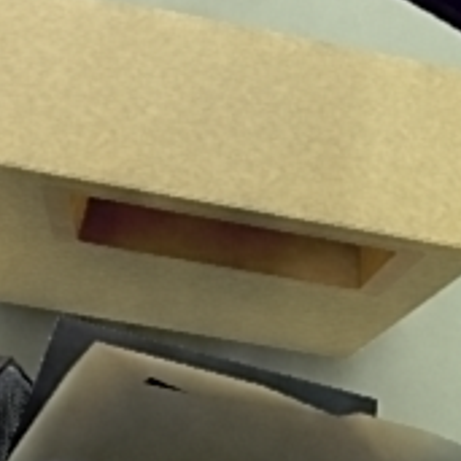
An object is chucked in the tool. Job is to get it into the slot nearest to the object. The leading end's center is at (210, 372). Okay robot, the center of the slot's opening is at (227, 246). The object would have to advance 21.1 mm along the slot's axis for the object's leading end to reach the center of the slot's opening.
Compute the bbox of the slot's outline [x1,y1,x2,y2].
[69, 192, 398, 290]
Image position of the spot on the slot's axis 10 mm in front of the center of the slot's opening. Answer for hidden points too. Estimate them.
(221, 297)
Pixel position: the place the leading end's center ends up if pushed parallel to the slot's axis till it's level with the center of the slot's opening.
(224, 266)
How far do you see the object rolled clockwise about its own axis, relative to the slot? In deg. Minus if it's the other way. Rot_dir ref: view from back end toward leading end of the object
+2
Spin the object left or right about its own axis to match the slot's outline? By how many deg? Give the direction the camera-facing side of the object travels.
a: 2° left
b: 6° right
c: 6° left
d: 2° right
a
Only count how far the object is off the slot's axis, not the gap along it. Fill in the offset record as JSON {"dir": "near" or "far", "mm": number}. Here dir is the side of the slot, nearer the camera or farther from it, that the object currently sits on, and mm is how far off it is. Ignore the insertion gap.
{"dir": "far", "mm": 9.3}
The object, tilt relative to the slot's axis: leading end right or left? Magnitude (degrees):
4° right
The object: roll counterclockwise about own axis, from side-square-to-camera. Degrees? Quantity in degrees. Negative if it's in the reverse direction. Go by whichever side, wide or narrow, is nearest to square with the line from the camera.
-7
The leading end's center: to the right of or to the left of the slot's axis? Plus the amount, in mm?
0.0 mm
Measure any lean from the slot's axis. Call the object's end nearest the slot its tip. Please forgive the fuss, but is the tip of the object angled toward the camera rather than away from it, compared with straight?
No
